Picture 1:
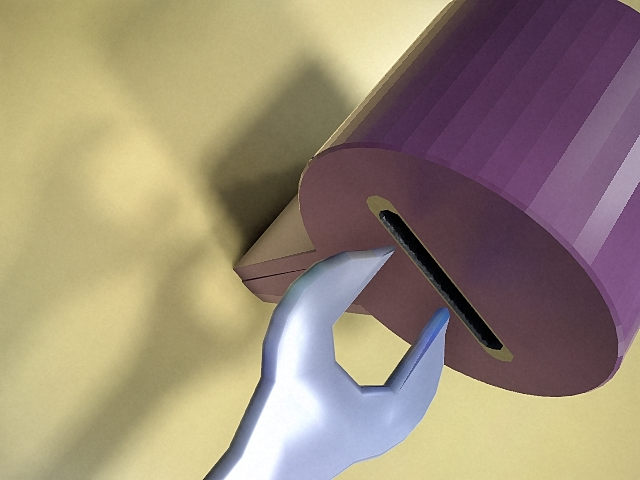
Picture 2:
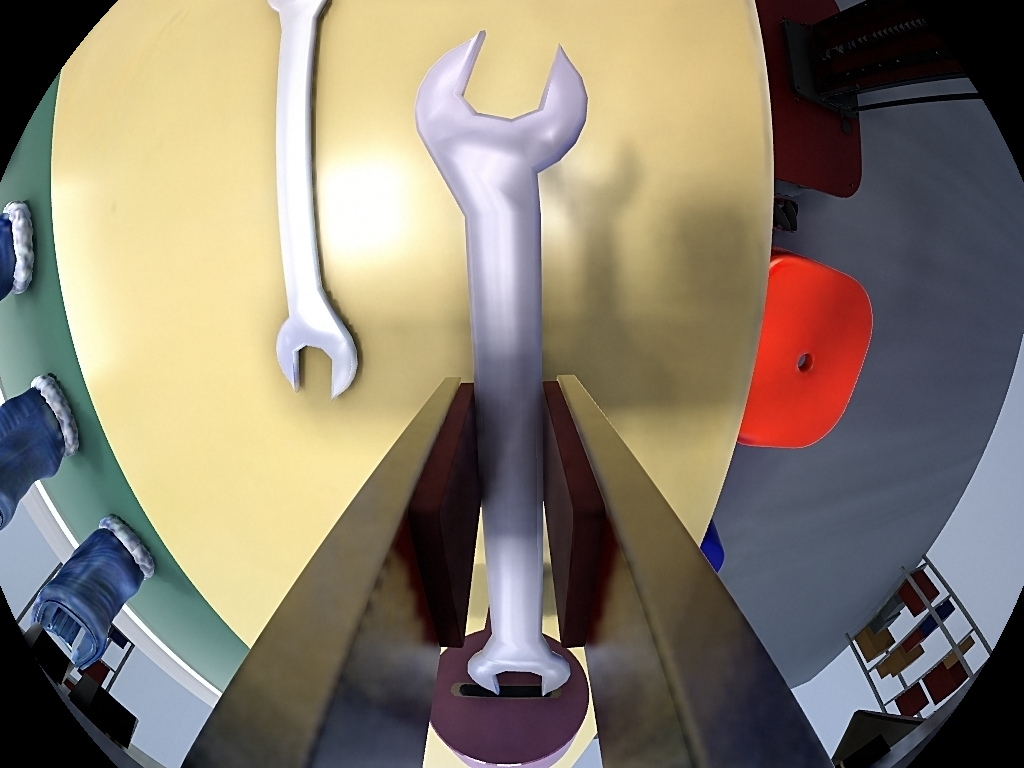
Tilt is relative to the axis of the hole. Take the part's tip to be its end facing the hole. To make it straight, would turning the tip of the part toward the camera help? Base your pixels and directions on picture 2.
No
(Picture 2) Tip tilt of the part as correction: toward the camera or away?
As correction, the tip should be tilted 6° away from the camera.
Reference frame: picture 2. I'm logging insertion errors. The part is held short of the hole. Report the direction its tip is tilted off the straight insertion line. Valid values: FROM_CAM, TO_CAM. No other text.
TO_CAM
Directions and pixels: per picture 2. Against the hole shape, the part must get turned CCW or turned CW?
CCW
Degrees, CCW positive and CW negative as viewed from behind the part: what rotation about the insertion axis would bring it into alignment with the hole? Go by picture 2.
3°
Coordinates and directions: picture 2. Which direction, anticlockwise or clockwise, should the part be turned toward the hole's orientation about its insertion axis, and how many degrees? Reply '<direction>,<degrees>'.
anticlockwise,3
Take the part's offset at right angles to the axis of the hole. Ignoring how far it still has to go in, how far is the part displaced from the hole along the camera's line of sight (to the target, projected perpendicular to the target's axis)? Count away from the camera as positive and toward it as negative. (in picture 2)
-2.1 mm
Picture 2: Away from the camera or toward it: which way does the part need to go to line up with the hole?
away
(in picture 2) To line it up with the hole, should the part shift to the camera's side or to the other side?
the other side
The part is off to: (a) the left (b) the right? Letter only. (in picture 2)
b
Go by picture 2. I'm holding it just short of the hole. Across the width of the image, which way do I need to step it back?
To the left.
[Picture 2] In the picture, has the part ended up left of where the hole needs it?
No
